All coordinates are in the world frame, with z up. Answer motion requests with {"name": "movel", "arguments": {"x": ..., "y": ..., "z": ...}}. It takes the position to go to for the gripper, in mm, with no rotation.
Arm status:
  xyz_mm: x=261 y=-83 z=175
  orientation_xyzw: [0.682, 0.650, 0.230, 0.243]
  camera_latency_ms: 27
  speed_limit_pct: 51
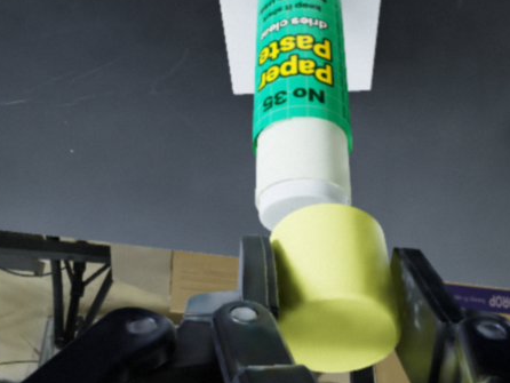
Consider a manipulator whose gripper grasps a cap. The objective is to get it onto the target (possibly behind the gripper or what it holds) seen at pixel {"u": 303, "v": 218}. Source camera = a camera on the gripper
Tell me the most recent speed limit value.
51%
